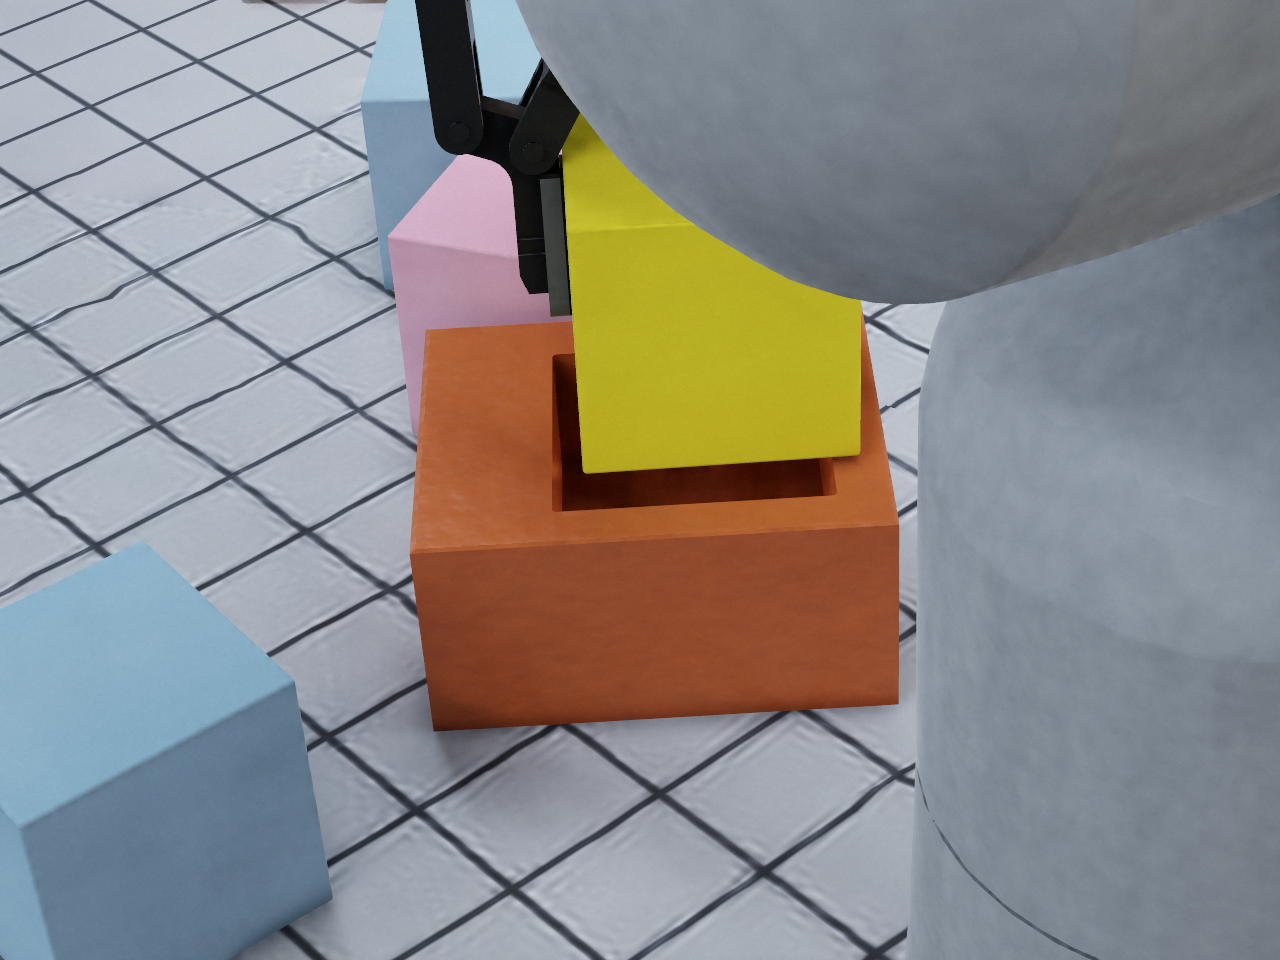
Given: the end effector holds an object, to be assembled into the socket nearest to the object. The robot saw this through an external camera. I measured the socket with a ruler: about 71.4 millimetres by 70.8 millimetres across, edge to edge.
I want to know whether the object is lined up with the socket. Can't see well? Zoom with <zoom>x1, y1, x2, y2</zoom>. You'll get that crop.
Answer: <zoom>410, 40, 950, 580</zoom>
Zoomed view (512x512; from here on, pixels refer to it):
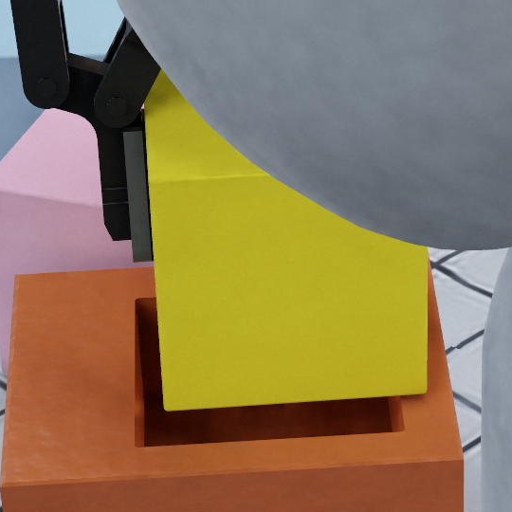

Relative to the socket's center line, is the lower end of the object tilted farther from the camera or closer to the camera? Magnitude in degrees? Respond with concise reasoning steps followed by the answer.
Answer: Lower end at (286, 331)
30 mm back along its center line: (283, 239)
If it were straight, that would be at (282, 240)
The difference has a component of 0.6 px farther from the camera
At about 1.99 px/mm, that's 0.6 / 1.99 = 0.3 mm
Its back end leans asin(0.3 / 30) = 1° that way, so its lower end points closer to the camera
Answer: 1 deg closer

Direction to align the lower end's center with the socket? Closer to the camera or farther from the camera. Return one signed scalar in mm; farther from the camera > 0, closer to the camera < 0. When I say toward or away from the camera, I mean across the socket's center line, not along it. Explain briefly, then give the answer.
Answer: Lower end at (286, 331), socket at (264, 362)
Gap along the axis ≈ 1.0 mm
Pushed straight in, it lands at (286, 334)
Its miss has a component of 26.5 px farther from the camera
Scale that way ≈ 2.07 px/mm
Offset = 26.5 / 2.07 = 12.8 mm
Answer: -12.8

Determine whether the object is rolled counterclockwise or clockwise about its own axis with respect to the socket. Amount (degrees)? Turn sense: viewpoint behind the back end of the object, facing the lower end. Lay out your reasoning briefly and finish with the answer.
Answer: Across its lower end, its midline runs from (160, 340) to (413, 323)
Matched to the socket, that would run from (160, 338) to (413, 324)
So it's rolled about 1° counterclockwise
Answer: 1 deg counterclockwise

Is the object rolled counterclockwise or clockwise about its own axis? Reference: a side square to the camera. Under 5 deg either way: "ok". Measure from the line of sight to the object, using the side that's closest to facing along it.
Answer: ok

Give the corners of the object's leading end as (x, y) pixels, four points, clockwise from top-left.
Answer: (156, 272), (399, 256), (427, 395), (164, 413)

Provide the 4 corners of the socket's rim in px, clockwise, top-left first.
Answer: (134, 298), (384, 283), (405, 431), (134, 447)

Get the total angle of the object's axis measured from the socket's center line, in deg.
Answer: 1
